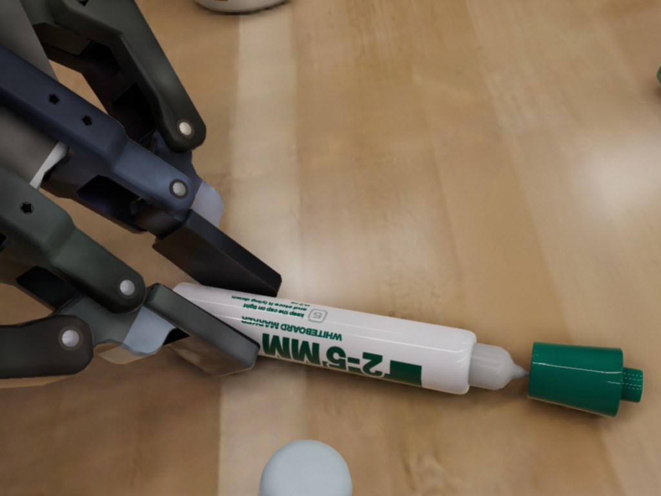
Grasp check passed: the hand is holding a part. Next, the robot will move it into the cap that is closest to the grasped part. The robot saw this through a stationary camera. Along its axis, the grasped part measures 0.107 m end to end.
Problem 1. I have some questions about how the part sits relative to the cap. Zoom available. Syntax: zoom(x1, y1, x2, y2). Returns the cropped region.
zoom(320, 276, 540, 496)
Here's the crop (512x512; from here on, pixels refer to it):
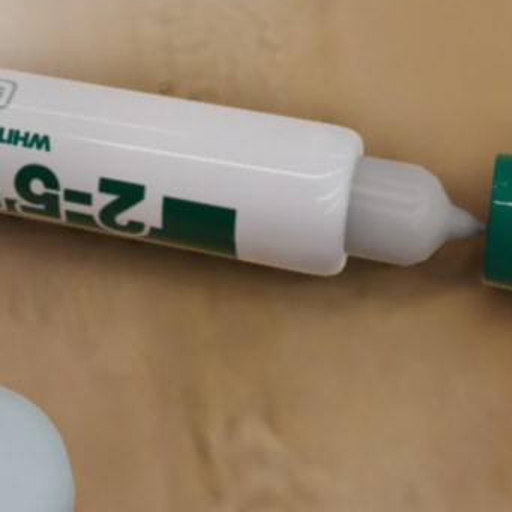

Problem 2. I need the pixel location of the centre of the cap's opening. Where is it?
[488, 216]

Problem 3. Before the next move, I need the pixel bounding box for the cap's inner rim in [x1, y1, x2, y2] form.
[482, 157, 495, 276]

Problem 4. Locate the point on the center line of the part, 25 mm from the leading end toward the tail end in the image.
[268, 189]

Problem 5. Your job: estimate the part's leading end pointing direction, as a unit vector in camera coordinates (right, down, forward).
[0.94, 0.13, -0.31]

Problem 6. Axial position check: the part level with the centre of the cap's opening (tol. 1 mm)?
Yes

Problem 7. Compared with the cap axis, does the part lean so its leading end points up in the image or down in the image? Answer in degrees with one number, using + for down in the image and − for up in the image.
+1

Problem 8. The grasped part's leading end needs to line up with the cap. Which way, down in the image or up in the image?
Up

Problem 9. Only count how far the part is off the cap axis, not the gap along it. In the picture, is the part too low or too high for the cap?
It's too low in the picture.
